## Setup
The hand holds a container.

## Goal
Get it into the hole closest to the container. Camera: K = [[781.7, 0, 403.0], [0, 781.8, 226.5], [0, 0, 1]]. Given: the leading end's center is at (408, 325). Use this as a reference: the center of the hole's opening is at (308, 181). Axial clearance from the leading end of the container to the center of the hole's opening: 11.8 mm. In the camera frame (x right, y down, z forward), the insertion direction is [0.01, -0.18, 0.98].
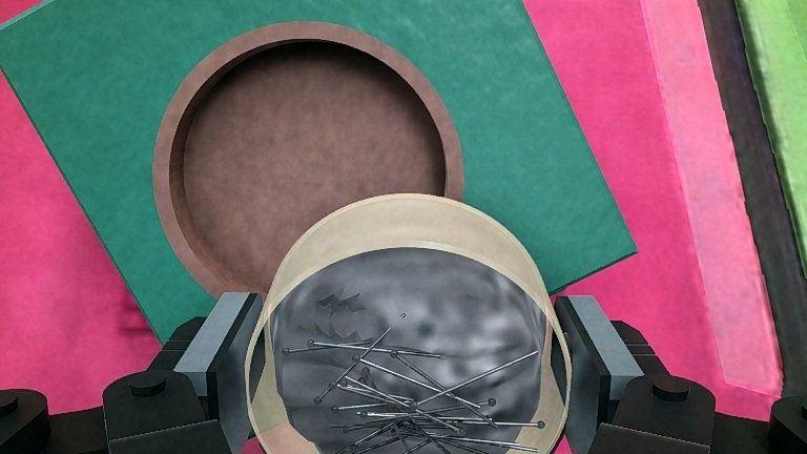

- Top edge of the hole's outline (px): (305, 38)
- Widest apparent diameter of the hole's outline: 281 px
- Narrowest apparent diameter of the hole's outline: 273 px
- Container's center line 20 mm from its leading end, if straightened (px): (407, 358)
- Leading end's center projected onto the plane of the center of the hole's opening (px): (408, 309)
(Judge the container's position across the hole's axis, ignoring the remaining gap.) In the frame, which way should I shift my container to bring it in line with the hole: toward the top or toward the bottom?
top
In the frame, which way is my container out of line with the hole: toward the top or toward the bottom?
bottom
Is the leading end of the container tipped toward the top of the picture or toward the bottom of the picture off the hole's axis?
Up
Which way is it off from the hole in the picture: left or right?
Right
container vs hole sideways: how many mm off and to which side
21.6 mm, right
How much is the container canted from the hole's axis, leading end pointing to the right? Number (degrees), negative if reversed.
0
